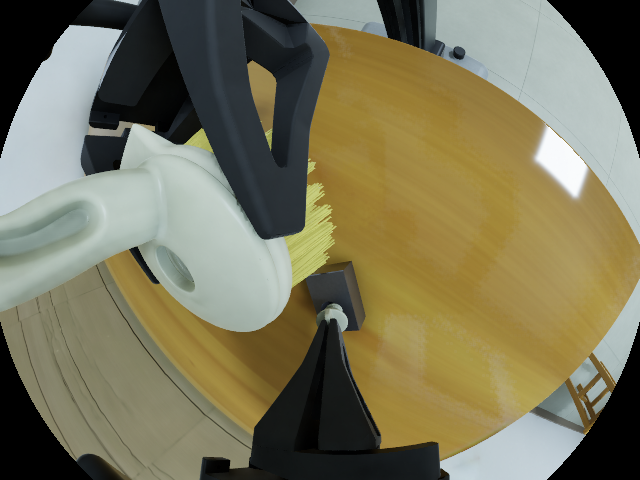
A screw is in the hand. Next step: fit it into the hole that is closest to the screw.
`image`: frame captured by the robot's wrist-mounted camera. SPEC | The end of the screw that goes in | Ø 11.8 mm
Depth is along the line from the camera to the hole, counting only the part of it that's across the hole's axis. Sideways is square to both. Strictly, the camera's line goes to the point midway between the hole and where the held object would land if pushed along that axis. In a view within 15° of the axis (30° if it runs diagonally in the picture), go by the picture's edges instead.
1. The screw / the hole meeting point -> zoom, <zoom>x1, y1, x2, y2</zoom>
<zoom>270, 250, 370, 350</zoom>
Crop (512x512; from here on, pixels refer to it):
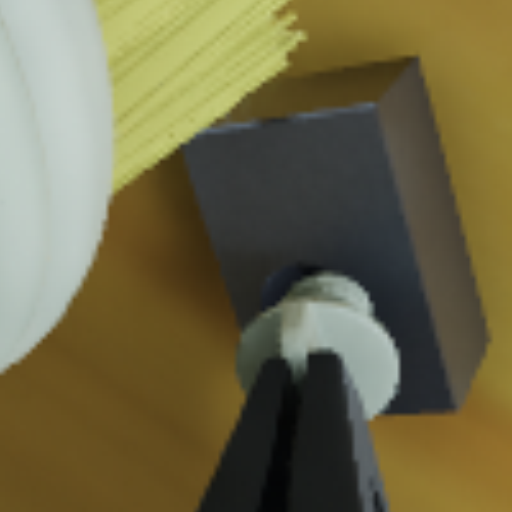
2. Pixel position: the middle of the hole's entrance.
(310, 311)
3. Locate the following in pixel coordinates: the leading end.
(329, 304)
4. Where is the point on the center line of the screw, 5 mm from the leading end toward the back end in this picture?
(325, 324)
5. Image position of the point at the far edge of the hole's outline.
(286, 345)
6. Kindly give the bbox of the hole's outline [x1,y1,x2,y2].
[260, 263, 362, 356]
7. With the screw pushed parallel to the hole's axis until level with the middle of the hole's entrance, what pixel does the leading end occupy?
(333, 298)
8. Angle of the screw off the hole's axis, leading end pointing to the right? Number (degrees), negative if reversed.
-13.5
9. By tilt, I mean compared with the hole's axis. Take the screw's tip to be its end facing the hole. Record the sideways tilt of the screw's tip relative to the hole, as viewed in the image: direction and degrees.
Left, 13.5°
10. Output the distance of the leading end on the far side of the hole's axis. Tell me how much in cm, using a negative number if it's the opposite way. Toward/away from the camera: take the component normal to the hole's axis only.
-0.39
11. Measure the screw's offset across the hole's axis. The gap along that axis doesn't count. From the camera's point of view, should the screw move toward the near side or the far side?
Toward the far side.
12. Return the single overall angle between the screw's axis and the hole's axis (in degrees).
14.8 degrees
